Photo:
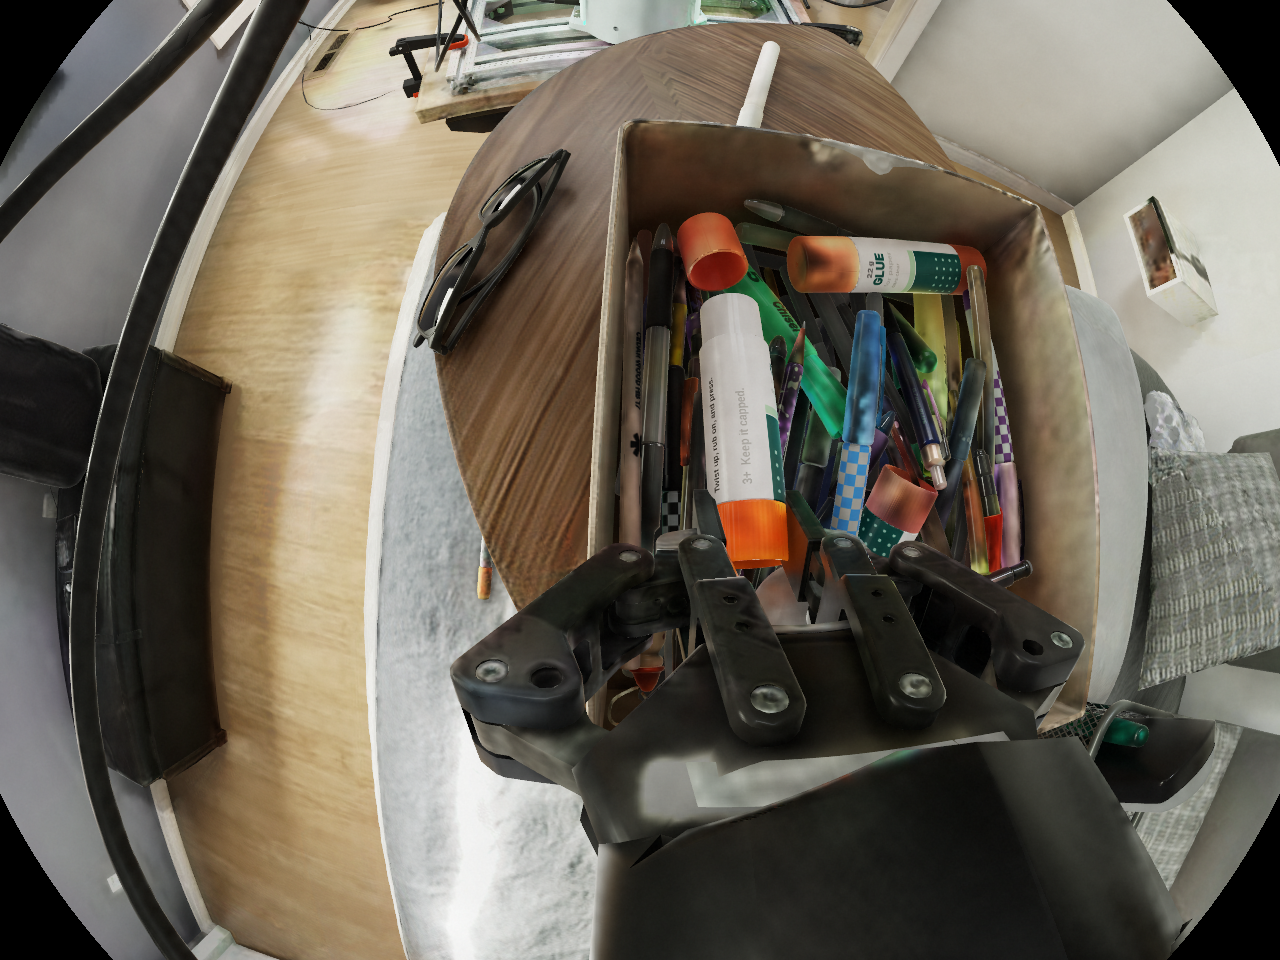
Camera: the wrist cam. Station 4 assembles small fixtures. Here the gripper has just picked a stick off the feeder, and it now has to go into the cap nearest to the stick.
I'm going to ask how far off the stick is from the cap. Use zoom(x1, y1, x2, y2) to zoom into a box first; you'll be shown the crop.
zoom(570, 240, 880, 550)
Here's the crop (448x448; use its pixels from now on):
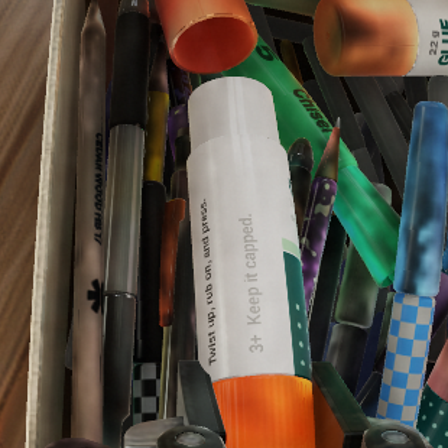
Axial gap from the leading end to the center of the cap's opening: 22 mm
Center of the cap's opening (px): [214, 45]
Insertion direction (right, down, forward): [-0.15, -0.93, 0.33]
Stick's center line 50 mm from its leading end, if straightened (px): [278, 264]
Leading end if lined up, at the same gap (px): [233, 101]
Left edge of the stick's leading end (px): [188, 109]
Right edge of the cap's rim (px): [253, 33]
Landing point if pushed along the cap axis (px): [211, 46]
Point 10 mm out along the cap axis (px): [222, 70]
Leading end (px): [230, 102]

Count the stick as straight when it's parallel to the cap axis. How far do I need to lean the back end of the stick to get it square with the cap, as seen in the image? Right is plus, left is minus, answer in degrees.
9°

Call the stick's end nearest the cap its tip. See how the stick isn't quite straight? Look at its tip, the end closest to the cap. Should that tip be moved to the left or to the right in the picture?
Left

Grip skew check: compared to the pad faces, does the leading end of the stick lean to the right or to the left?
Left
